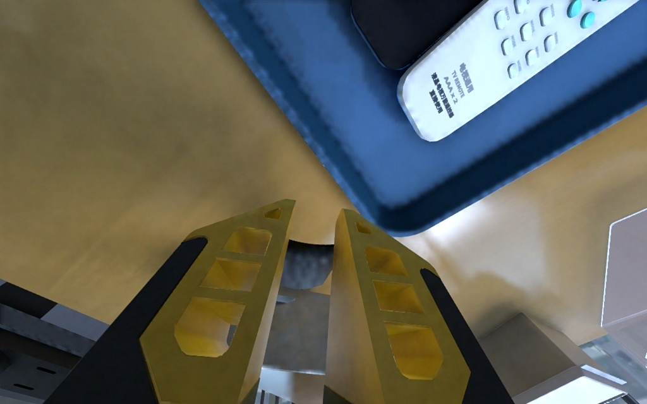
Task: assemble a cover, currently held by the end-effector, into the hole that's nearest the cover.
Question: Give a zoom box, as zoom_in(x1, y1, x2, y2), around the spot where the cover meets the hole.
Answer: zoom_in(200, 190, 380, 370)
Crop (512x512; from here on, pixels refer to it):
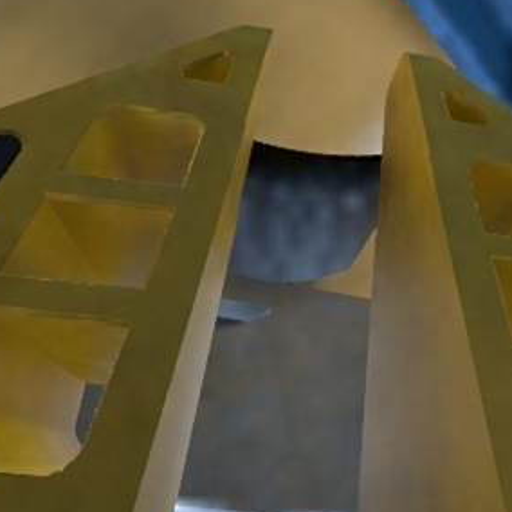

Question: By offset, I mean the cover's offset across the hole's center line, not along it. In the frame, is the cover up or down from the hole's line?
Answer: It's up from the line in the frame.

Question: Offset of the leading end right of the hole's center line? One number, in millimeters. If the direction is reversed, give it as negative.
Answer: 13.2

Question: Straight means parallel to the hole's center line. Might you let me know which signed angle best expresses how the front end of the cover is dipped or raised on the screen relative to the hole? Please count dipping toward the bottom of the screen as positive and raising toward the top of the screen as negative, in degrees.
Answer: +1.8°

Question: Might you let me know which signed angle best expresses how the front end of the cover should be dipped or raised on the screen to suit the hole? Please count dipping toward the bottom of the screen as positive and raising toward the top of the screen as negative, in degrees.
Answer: -1.8°

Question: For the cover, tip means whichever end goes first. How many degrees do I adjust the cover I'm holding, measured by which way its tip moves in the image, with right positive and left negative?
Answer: -9.1°

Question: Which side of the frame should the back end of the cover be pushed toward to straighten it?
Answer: Right
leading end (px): (268, 266)
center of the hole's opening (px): (192, 309)
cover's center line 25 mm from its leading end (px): (280, 227)
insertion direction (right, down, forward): [-0.35, 0.55, 0.76]
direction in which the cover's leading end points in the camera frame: [-0.19, 0.60, 0.78]

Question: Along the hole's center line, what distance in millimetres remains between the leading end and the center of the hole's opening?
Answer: Unclear when looking along the axis: probably 14 to 31 mm. A look from the side would help.
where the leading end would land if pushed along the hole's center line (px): (250, 285)
